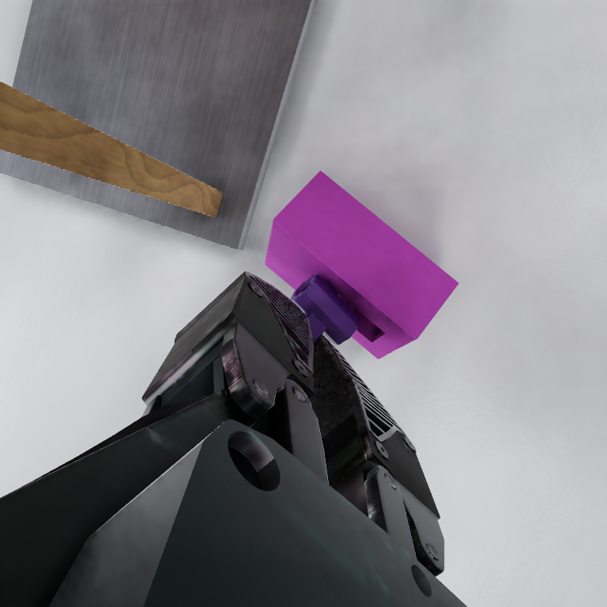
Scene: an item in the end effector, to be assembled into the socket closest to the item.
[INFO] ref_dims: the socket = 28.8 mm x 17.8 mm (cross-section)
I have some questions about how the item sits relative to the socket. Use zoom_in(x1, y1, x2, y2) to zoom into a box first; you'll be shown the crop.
zoom_in(270, 200, 470, 400)
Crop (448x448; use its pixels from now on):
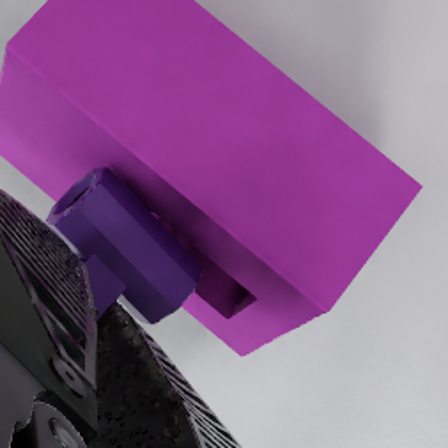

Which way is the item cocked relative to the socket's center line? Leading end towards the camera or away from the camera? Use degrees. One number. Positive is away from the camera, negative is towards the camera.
-5

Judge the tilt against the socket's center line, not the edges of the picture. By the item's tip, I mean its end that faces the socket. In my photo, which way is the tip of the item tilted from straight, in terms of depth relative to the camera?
Toward the camera

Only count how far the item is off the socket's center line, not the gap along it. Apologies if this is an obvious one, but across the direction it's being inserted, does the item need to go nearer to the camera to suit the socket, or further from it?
further

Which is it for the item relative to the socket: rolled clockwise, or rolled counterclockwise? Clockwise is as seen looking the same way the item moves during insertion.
Clockwise

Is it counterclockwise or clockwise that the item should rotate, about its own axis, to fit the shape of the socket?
Counterclockwise

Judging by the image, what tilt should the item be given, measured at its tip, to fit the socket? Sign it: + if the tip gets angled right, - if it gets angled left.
-2°

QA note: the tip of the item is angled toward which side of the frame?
Right
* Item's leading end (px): (149, 217)
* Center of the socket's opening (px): (177, 255)
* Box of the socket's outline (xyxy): [104, 186, 258, 319]
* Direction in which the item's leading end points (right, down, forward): [0.66, -0.72, 0.20]
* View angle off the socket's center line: 70 degrees

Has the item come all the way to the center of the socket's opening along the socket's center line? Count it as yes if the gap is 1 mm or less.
Yes
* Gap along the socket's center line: 0.08 cm
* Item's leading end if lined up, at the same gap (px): (174, 259)
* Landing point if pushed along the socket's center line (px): (152, 214)
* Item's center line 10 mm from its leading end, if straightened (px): (112, 261)
